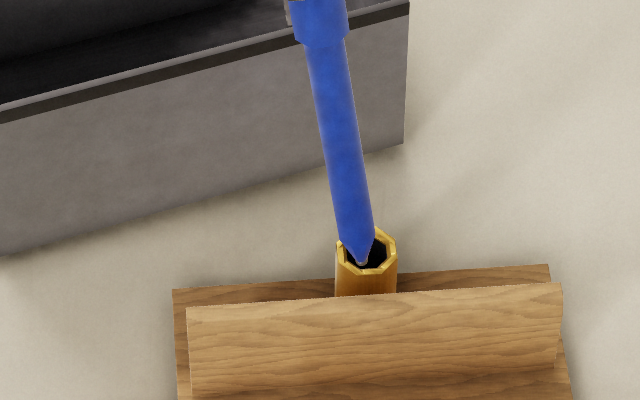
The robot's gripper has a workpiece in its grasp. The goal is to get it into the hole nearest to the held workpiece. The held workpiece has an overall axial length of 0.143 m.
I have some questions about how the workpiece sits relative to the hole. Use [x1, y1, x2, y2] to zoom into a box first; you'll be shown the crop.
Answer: [280, 180, 420, 320]
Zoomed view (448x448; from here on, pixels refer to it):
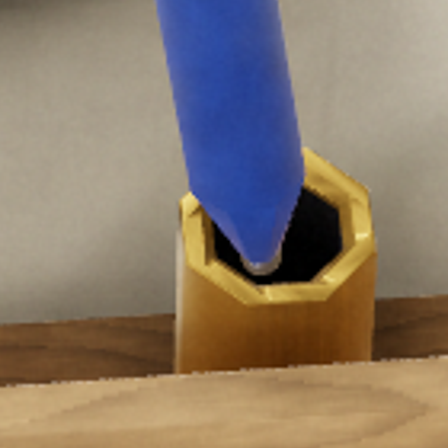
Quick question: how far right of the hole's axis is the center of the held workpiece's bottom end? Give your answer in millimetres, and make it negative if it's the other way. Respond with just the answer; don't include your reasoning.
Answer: -1.2
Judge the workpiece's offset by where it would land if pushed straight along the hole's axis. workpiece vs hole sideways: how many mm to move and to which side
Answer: 1.2 mm, right
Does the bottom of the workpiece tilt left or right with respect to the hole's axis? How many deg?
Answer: right, 6.8 deg
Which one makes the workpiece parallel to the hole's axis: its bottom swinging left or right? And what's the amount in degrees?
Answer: left, 6.8 deg
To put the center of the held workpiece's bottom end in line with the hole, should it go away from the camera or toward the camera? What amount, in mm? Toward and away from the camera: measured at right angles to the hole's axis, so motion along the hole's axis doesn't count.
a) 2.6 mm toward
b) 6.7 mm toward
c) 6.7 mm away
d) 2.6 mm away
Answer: c
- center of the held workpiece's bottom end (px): [263, 266]
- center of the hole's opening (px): [277, 225]
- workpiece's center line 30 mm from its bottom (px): [227, 57]
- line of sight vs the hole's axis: 36.1 deg
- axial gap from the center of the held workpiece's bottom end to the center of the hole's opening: 3.0 mm
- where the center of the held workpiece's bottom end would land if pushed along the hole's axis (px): [262, 286]
